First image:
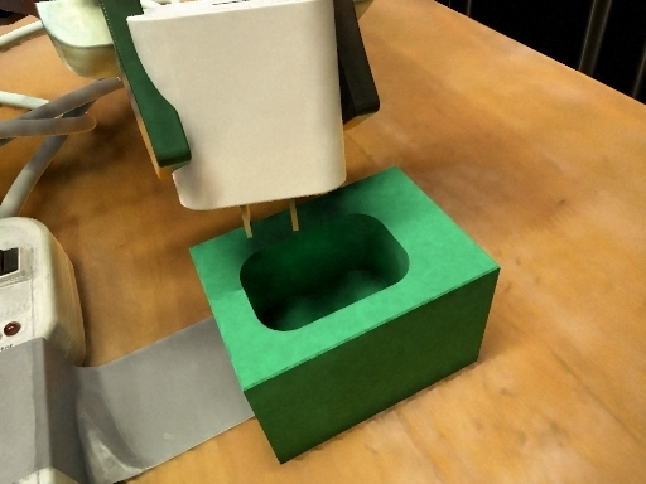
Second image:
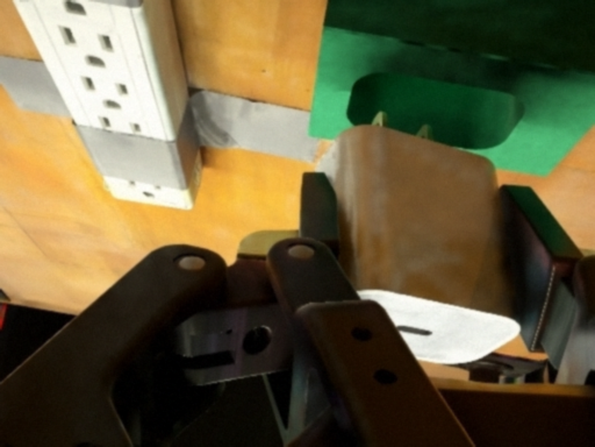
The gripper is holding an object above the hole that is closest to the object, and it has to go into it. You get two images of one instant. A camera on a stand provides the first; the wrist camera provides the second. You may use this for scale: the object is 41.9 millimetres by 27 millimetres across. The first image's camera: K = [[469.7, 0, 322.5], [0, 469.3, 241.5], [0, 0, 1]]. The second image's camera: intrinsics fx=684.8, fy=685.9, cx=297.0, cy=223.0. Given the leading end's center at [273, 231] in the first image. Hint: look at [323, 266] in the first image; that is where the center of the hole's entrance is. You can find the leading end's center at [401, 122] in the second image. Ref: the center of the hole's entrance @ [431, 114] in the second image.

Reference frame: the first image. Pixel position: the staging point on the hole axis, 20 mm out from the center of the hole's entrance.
[315, 216]
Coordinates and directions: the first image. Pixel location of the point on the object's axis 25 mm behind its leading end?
[257, 147]
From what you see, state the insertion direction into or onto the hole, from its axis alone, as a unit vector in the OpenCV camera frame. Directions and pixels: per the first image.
[0.11, 0.68, 0.72]
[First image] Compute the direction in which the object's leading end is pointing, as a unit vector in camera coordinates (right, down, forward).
[0.09, 0.83, 0.54]
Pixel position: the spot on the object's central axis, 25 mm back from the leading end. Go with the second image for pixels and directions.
[406, 203]
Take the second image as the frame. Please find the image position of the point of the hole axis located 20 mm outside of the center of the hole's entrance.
[425, 178]
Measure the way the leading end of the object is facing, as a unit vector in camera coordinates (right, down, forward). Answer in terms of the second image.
[0.03, -0.84, 0.55]
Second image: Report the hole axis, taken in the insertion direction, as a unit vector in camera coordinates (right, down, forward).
[0.16, -0.92, 0.37]
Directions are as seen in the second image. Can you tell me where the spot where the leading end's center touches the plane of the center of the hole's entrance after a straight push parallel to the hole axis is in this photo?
[405, 87]
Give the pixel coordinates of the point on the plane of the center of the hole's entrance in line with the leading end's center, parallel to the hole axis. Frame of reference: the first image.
[279, 256]
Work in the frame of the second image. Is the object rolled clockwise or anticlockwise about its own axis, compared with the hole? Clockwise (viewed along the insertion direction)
Clockwise
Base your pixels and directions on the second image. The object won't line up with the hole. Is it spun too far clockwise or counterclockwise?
It's spun 17° too far clockwise.
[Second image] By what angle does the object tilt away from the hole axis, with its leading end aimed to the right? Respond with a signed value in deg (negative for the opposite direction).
-8
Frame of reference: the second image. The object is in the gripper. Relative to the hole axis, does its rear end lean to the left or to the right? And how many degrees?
8° right
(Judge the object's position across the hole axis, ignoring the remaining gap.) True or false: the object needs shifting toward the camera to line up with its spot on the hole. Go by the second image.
False
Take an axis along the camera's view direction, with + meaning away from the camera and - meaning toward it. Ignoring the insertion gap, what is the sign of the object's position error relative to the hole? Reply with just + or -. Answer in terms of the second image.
-
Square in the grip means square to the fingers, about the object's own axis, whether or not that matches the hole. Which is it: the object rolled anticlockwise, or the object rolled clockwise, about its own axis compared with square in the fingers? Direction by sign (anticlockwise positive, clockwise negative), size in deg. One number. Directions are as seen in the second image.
-18
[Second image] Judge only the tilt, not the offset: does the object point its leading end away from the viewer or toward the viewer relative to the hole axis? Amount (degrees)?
11° away
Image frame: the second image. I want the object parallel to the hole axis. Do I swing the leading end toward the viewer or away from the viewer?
Toward
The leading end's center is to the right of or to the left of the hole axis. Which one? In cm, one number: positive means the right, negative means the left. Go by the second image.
-0.78
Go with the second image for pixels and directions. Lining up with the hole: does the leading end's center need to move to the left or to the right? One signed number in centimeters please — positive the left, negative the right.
-0.78
